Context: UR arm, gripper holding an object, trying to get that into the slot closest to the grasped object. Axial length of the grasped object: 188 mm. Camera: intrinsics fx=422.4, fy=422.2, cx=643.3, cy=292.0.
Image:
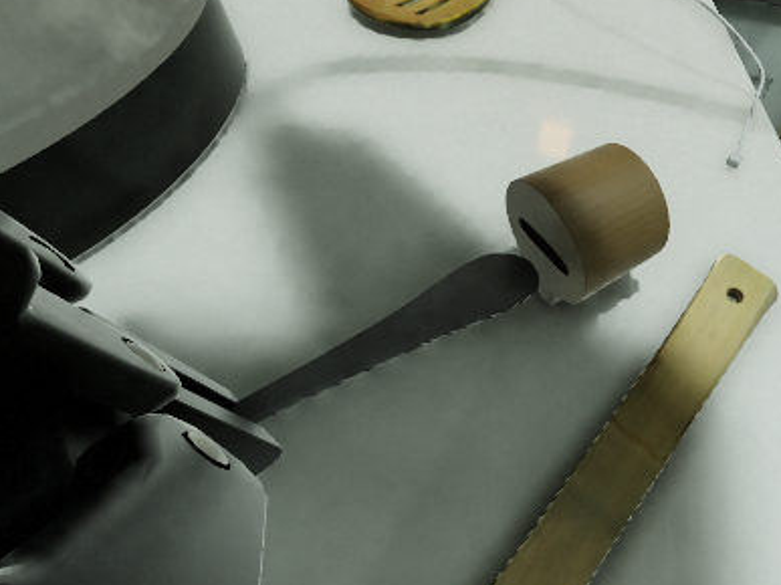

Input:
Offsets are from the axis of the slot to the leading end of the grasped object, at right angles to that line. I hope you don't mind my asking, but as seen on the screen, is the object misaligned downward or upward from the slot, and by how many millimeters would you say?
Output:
Downward, 3.0 mm

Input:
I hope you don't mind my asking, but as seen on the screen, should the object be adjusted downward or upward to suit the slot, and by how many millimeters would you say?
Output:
Upward, 3.0 mm

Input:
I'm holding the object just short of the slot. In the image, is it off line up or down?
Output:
down

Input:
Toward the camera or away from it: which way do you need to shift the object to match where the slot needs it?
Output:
Toward

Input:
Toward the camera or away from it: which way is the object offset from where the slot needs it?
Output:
Away

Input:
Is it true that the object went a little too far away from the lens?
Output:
Yes

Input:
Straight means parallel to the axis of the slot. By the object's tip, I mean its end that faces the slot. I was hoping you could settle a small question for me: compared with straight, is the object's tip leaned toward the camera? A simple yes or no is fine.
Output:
No

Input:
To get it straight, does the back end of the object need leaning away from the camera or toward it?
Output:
Away from the camera
